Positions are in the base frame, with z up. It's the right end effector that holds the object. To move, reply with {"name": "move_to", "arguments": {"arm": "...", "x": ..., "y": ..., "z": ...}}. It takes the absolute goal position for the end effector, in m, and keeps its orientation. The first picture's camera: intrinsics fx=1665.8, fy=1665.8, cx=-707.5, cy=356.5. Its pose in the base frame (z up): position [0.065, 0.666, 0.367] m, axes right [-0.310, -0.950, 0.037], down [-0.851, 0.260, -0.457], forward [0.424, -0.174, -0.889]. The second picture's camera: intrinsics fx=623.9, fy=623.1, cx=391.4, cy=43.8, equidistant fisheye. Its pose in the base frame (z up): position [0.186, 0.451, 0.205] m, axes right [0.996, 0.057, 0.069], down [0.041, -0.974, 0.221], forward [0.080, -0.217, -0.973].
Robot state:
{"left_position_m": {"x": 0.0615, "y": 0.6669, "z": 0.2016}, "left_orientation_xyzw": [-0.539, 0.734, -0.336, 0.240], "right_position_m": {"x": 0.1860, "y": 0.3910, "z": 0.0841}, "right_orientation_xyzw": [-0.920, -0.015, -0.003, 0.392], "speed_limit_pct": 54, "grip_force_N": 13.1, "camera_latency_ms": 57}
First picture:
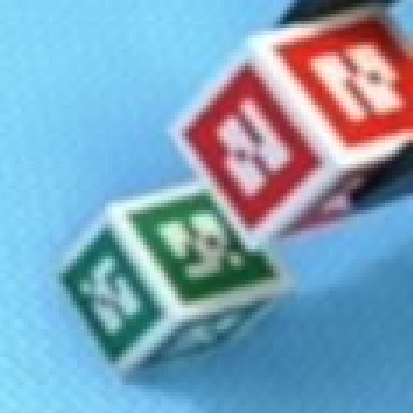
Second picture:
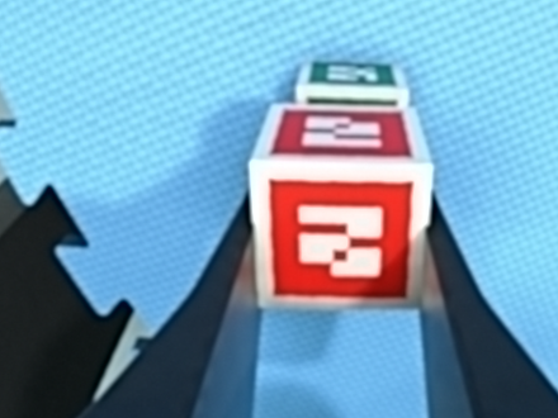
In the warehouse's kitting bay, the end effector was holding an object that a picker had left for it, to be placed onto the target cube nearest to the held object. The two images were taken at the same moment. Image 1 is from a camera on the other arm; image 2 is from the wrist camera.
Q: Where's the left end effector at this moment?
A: {"x": 0.0615, "y": 0.6669, "z": 0.2016}

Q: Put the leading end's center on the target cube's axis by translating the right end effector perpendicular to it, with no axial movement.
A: {"name": "move_to", "arguments": {"arm": "right", "x": 0.1885, "y": 0.3835, "z": 0.0841}}

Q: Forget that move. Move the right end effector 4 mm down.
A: {"name": "move_to", "arguments": {"arm": "right", "x": 0.1860, "y": 0.3910, "z": 0.0801}}
